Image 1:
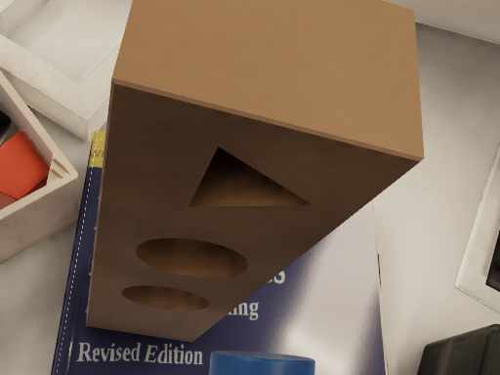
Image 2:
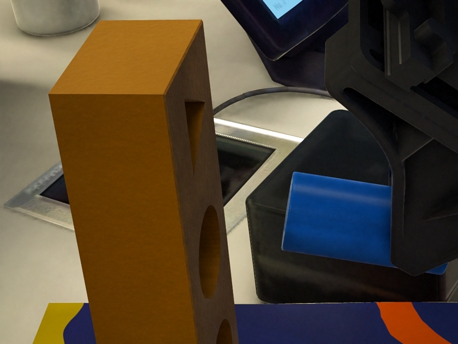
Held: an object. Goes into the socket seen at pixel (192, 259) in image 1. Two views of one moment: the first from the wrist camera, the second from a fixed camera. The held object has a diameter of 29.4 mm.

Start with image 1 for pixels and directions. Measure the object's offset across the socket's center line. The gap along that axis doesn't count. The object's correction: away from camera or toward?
Toward the camera.
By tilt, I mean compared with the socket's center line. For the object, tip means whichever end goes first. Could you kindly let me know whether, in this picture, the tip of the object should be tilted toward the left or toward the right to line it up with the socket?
The tip should be tilted toward the right.
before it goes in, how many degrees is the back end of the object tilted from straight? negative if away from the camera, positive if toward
-13°
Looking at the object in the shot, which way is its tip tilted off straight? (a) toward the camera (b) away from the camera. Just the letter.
a
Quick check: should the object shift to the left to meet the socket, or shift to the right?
It should shift to the left.
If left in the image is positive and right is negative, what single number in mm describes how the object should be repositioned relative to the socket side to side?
+23.6 mm
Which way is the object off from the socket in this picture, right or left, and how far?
Right, 23.6 mm
